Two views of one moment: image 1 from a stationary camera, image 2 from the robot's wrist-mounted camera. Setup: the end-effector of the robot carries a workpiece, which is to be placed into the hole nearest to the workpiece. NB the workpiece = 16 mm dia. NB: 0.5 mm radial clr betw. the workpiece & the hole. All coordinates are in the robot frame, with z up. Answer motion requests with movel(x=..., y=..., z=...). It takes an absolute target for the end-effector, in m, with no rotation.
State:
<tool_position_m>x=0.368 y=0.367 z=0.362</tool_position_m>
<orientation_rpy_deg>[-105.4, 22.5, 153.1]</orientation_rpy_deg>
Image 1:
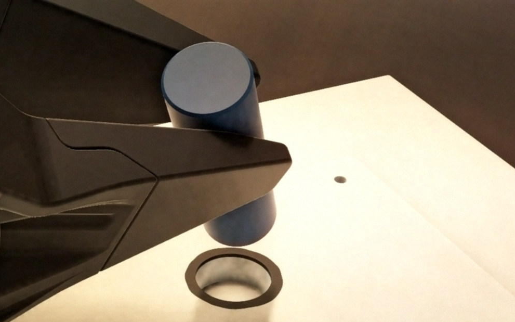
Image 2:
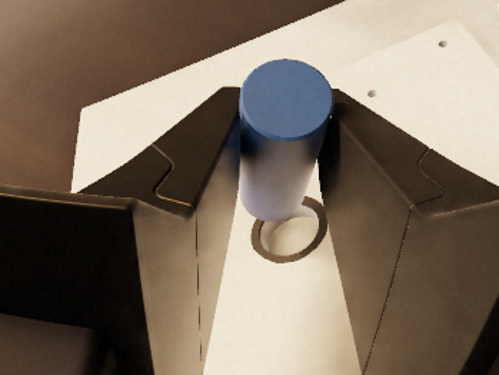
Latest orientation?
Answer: [-105.4, 22.5, 153.1]

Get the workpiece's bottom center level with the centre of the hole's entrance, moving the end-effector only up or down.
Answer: movel(x=0.368, y=0.367, z=0.344)

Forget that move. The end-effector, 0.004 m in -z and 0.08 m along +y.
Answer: movel(x=0.368, y=0.447, z=0.358)
